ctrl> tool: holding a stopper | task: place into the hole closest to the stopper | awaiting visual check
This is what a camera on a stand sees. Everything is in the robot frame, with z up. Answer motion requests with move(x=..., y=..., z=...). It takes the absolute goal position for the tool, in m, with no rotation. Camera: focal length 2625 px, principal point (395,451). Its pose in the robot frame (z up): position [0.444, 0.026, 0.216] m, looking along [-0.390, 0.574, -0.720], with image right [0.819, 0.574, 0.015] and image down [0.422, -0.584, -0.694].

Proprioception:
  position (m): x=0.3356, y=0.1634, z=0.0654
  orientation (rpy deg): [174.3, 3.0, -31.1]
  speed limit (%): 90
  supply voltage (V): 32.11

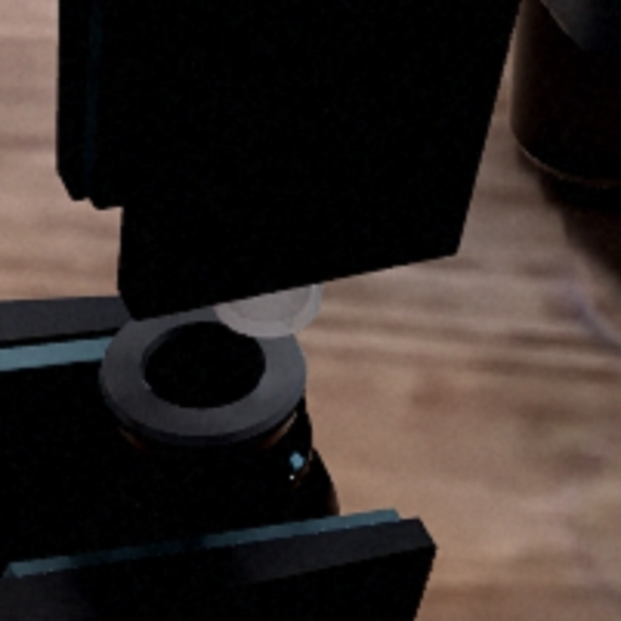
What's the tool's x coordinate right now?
0.3356 m
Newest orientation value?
[174.3, 3.0, -31.1]
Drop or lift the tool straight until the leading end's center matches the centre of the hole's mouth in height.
move(x=0.3356, y=0.1634, z=0.0594)
